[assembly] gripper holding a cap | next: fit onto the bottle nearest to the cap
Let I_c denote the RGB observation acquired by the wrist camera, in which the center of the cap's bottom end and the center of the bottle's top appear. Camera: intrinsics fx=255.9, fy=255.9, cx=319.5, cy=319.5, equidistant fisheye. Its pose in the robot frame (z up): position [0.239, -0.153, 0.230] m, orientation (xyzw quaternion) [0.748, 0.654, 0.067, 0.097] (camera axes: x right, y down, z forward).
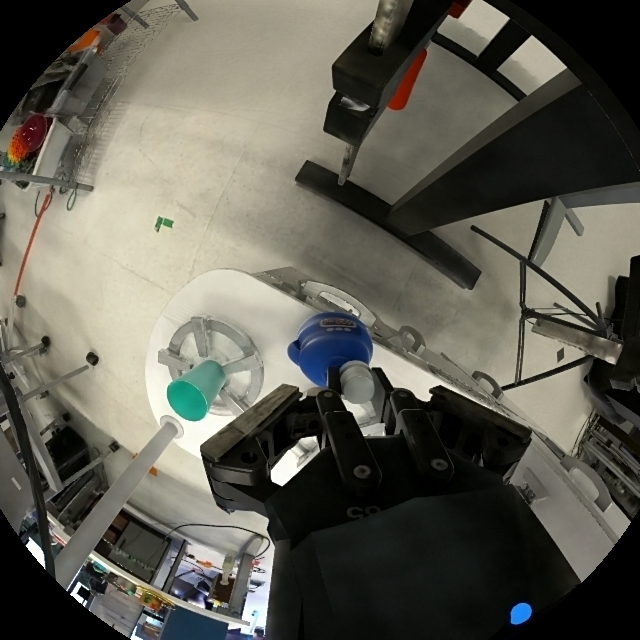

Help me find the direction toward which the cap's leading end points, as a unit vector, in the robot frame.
[0.15, -0.02, -0.99]
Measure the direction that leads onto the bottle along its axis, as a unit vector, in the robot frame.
[0.00, 0.00, -1.00]
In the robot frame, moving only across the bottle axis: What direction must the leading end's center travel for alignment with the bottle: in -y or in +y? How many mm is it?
-y, 10.6 mm
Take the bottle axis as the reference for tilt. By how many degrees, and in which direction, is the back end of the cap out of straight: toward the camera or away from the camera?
8°, toward the camera
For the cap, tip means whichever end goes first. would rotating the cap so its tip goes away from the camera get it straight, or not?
no
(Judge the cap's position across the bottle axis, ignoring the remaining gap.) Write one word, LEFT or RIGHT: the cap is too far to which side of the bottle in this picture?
RIGHT
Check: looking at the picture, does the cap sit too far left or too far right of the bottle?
Too far right
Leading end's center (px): (354, 378)
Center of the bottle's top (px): (338, 377)
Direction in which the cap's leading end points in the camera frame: [0.02, -0.08, 1.00]
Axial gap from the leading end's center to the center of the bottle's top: 6.3 mm
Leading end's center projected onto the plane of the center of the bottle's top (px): (353, 374)
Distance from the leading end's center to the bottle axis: 10.7 mm
